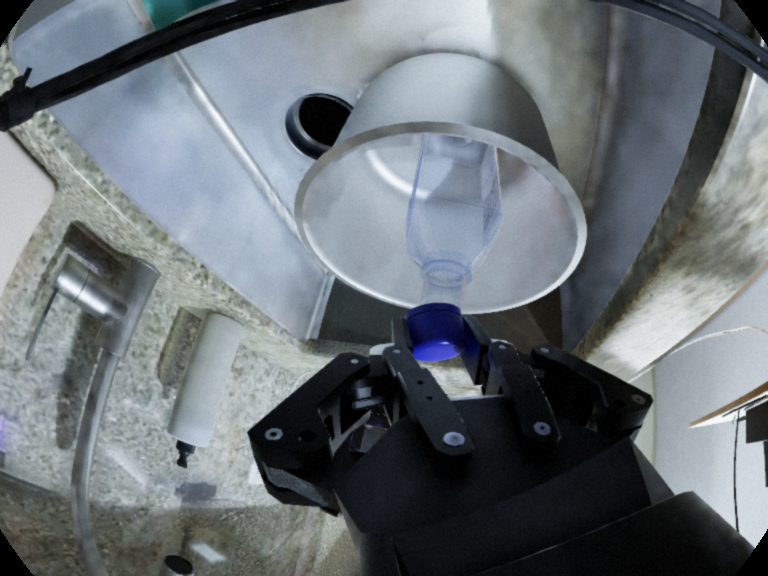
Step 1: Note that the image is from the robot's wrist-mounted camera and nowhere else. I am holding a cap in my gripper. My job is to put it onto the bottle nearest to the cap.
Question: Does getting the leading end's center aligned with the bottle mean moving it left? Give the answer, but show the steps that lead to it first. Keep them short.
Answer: Leading end at (433, 316), bottle at (442, 305)
Gap along the axis ≈ 9.3 mm
Pushed straight on, it lands at (435, 301)
Its miss has a component of 8.0 px left
Scale that way ≈ 1.75 px/mm
Offset = 8.0 / 1.75 = 4.6 mm
So: No
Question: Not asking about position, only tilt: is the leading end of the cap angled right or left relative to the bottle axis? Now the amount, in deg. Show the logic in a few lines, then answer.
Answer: Leading end at (433, 316)
20 mm back along its center line: (436, 350)
If it were straight, that would be at (428, 350)
The difference has a component of 8.3 px right
At about 1.9 px/mm, that's 8.3 / 1.9 = 4.4 mm
Its rear end leans asin(4.4 / 20) = 13° that way, so its leading end points left
So: Left, 13 degrees
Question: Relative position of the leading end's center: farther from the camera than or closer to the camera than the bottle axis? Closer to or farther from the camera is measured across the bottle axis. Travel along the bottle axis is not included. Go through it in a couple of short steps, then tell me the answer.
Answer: Leading end at (433, 316), bottle at (442, 305)
Gap along the axis ≈ 9.3 mm
Pushed straight on, it lands at (435, 301)
Its miss has a component of 3.4 px closer to the camera
Scale that way ≈ 0.78 px/mm
Offset = 3.4 / 0.78 = 4.4 mm
So: Closer
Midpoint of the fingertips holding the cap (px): (432, 331)
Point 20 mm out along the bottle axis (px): (438, 338)
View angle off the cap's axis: 65 degrees
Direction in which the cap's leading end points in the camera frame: [-0.03, -0.86, 0.51]
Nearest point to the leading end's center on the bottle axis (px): (440, 320)
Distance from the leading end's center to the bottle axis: 6.3 mm
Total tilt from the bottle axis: 13 degrees
